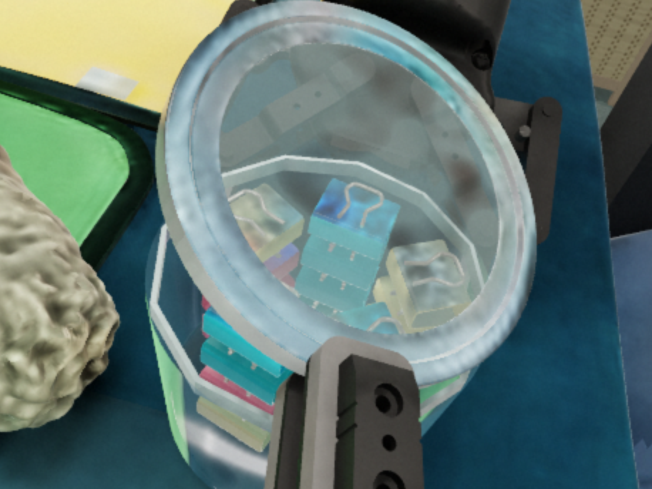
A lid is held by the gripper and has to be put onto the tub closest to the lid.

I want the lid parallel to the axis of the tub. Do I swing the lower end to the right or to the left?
Right
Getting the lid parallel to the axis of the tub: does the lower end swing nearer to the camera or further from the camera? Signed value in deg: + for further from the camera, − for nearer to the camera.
-11
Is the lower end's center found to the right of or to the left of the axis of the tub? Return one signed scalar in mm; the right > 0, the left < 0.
2.5
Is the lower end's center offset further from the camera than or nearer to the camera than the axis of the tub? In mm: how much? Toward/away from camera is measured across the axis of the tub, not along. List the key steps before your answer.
Lower end at (365,186), tub at (331,270)
Gap along the axis ≈ 30.9 mm
Pushed straight on, it lands at (343,259)
Its miss has a component of 13.5 px further from the camera
Scale that way ≈ 2.71 px/mm
Offset = 13.5 / 2.71 = 5.0 mm
Final answer: 5.0 mm further
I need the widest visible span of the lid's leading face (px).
412
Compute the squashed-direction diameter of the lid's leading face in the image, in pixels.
320
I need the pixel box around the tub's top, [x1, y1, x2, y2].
[152, 155, 491, 430]
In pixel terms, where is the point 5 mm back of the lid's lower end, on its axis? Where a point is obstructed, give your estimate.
(374,177)
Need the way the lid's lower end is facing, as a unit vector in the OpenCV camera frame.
[-0.54, 0.41, 0.73]
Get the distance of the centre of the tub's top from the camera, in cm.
18.9 cm
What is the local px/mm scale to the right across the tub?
3.5
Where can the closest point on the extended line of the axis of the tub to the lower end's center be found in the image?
(351,196)
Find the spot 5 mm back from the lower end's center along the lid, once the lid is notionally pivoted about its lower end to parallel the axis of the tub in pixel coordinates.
(369,172)
